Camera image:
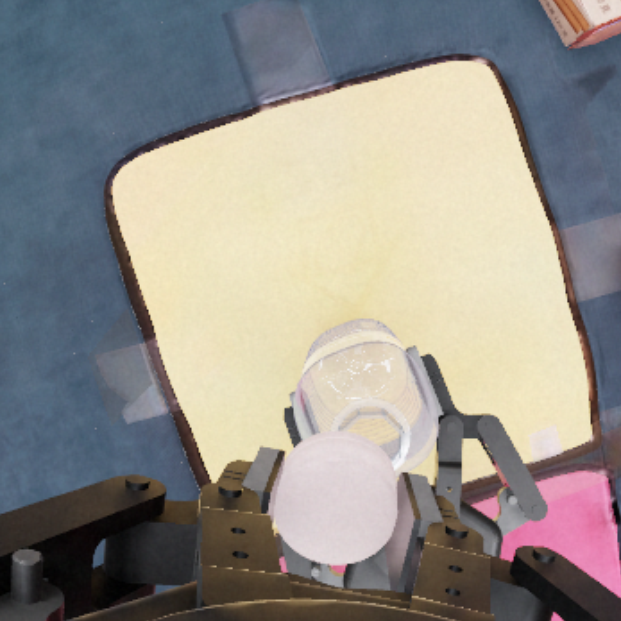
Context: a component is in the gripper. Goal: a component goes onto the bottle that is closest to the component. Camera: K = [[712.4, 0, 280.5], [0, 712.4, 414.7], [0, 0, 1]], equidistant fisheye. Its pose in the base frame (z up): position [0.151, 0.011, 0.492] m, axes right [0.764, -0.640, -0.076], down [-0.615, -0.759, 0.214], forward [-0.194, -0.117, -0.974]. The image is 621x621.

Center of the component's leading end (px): [338, 484]
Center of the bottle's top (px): [371, 448]
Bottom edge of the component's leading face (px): [337, 533]
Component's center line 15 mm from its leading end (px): [335, 511]
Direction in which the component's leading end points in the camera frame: [0.12, -0.38, 0.92]
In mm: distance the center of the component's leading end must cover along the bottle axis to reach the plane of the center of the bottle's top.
Unclear at this size: probably 66 to 93 mm. A closer look would settle it.
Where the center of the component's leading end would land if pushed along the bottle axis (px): [337, 426]
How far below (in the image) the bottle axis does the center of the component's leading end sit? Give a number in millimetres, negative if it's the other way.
-8.1
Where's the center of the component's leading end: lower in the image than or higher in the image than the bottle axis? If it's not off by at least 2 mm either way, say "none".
Higher
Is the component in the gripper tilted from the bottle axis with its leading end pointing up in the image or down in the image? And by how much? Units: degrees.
Up, 10°
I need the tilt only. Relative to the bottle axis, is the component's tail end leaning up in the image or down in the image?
Down
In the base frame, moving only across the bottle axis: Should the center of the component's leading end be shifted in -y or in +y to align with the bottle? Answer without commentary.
-y
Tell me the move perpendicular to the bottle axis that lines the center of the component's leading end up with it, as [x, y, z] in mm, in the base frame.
[4.6, -14.4, 0.0]
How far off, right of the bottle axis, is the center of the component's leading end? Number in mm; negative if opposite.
-12.7
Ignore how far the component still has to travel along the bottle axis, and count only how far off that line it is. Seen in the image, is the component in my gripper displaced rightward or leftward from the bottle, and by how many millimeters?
Leftward, 12.7 mm
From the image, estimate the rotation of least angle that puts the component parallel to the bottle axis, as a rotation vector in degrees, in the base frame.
[-6, 9, 0]
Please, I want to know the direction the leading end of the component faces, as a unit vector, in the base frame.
[0.15, 0.11, -0.98]
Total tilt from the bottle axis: 11°
